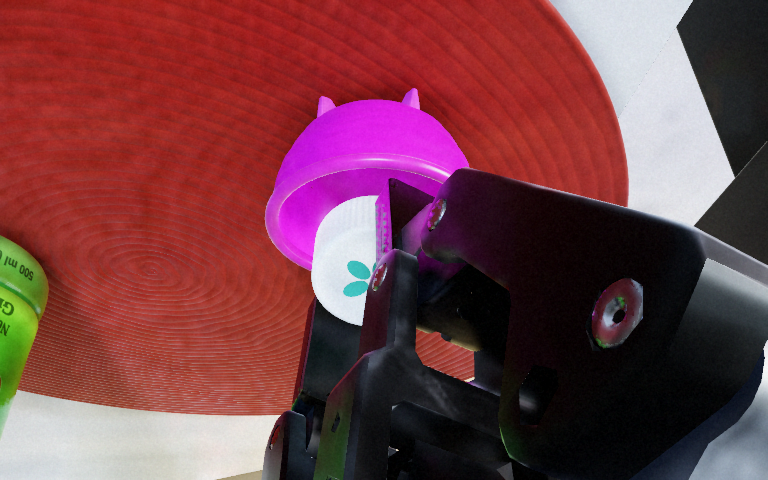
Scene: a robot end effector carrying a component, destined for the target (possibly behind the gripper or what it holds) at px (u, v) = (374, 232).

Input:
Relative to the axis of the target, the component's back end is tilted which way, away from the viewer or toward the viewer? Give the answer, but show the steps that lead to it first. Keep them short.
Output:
If it were straight, the component would be seen about 57° from end-on
It's seen about 33° from end-on
Its back end leans 57 - 33 = 24° toward the viewer, so its leading end points away from the viewer
So: Toward
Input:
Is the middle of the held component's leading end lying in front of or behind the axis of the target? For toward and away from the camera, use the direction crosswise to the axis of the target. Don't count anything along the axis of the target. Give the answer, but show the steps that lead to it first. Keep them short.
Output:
Leading end at (373, 244), target at (374, 232)
Gap along the axis ≈ 8.0 mm
Pushed straight in, it lands at (373, 219)
Its miss has a component of 13.3 px toward the viewer
Scale that way ≈ 2.11 px/mm
Offset = 13.3 / 2.11 = 6.3 mm
So: In front
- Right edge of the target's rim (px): (473, 233)
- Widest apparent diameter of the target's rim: 198 px
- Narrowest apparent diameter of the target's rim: 110 px
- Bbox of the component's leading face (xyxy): [315, 193, 430, 290]
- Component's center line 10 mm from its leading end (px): (373, 266)
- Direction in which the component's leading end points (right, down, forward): [-0.02, -0.54, 0.84]
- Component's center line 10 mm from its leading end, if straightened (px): (372, 278)
